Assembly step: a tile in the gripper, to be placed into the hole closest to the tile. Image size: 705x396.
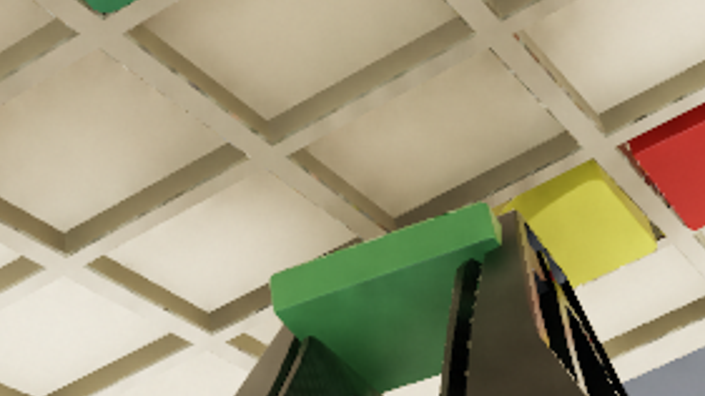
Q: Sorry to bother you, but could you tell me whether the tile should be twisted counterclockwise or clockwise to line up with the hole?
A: Counterclockwise
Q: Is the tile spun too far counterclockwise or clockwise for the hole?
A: Clockwise
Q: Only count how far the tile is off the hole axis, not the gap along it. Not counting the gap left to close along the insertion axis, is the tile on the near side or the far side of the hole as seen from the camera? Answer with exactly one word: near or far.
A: far
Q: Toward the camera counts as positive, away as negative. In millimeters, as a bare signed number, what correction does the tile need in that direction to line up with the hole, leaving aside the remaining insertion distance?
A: 1.5
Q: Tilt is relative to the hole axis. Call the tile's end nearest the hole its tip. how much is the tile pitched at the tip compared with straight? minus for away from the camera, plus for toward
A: -2°
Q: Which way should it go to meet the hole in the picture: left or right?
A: Right
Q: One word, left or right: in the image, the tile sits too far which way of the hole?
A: left
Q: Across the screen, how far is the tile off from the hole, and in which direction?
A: 7.4 mm to the left
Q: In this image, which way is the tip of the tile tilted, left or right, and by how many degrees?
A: Right, 3 degrees
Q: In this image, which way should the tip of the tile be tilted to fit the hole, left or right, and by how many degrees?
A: Left, 3 degrees
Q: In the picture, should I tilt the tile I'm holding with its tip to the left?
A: Yes
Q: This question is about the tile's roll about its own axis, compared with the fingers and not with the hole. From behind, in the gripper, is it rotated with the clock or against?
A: with
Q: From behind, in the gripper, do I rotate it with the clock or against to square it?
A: against
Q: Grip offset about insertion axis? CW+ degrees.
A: +9°
